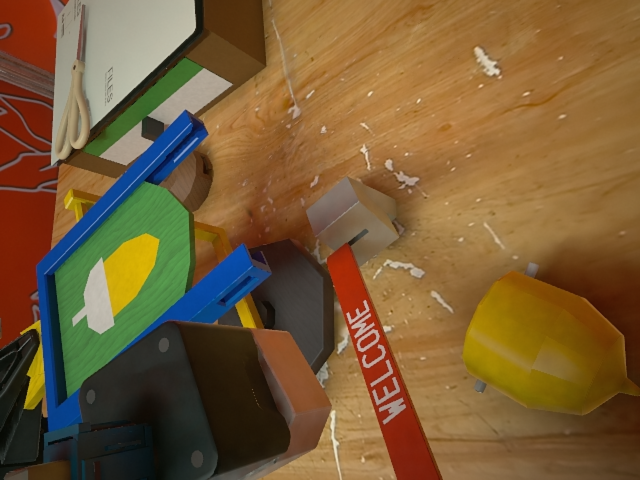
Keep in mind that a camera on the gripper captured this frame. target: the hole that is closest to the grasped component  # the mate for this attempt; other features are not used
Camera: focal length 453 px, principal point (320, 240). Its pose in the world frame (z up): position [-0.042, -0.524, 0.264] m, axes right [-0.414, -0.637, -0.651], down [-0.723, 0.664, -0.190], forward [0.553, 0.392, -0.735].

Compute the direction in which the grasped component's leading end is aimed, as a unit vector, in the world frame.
[0.97, -0.02, -0.26]
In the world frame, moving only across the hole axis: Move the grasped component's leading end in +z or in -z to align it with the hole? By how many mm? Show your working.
Move right ≈ 13.1 mm, along [-0.13, -0.86, -0.49]
Move away from the camera ≈ 0.5 mm, along [-0.22, 0.50, -0.84]
z: 13.1 × -0.49 + 0.5 × -0.84 = -6.8 mm
Final answer: 6.8 mm -z
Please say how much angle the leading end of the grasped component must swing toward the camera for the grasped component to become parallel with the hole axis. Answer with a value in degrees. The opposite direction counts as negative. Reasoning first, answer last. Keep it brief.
Leading end at (337, 250)
50 mm back along its center line: (360, 314)
If it were straight, that would be at (361, 313)
The difference has a component of 0.2 px away from the camera
At about 1.11 px/mm, that's 0.2 / 1.11 = 0.2 mm
Its back end leans asin(0.2 / 50) = 0° that way
Final answer: 0
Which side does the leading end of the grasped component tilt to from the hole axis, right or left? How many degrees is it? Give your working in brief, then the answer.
Leading end at (337, 250)
50 mm back along its center line: (360, 314)
If it were straight, that would be at (361, 313)
The difference has a component of 2.1 px left
At about 1.88 px/mm, that's 2.1 / 1.88 = 1.1 mm
Its back end leans asin(1.1 / 50) = 1° that way, so its leading end points right
Final answer: 1° right
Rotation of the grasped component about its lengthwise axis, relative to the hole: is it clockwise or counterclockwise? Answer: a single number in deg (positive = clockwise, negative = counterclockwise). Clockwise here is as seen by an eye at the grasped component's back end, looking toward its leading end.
-2
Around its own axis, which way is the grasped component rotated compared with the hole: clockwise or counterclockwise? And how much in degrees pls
2° counterclockwise
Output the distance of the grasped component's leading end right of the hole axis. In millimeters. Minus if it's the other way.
-13.1
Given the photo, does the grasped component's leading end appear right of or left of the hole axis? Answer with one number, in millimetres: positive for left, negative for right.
+13.1
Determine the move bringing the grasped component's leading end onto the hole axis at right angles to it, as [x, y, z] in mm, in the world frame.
[-1.8, -11.1, -6.8]
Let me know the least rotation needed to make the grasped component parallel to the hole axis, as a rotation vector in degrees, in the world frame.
[0, -1, 1]
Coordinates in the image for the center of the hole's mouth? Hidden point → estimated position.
(355, 239)
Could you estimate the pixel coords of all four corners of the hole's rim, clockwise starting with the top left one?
(341, 246), (365, 228), (369, 231), (345, 249)
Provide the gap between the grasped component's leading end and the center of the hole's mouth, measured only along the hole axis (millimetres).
3.1
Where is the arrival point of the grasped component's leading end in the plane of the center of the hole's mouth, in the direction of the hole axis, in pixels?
(335, 247)
